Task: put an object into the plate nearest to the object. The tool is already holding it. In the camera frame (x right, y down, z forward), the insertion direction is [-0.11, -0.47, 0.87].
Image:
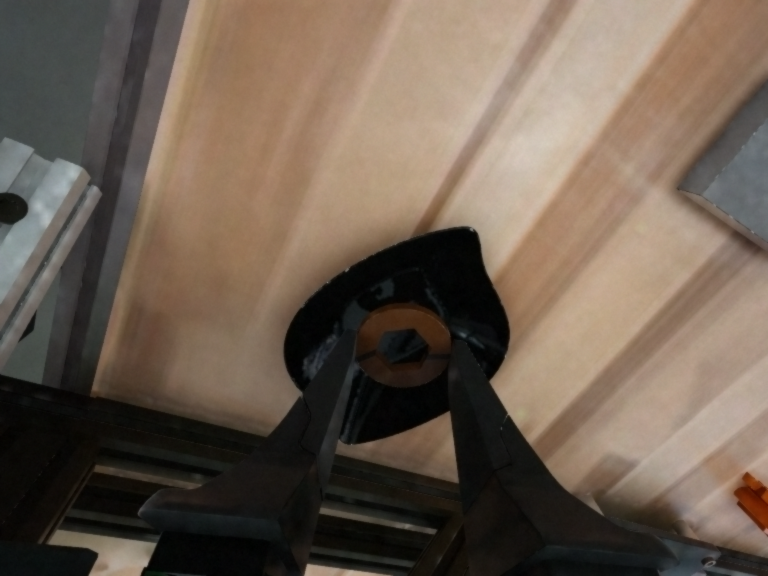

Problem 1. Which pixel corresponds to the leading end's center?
(402, 343)
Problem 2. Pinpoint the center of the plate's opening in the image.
(400, 352)
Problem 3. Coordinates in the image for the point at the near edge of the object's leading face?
(392, 303)
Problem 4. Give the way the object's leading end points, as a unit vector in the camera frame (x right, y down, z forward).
[0.05, -0.47, 0.88]
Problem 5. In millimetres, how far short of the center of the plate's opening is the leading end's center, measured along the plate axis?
3.4 mm
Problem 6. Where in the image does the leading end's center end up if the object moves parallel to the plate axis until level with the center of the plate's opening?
(401, 338)
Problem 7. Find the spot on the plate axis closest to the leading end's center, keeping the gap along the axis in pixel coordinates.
(401, 357)
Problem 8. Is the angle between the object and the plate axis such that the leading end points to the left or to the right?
right
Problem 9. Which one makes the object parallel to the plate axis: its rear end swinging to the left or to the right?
right
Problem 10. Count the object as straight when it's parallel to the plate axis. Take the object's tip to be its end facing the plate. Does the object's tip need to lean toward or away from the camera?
It needs to lean toward the camera.
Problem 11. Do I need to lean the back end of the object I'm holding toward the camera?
No.
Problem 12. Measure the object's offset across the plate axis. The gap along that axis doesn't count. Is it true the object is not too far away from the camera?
Yes
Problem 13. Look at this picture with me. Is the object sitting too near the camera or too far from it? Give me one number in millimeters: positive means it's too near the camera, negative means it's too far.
+6.6 mm
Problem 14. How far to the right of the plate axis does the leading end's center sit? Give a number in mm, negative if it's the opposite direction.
1.8
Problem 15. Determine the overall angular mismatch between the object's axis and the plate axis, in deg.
9 degrees
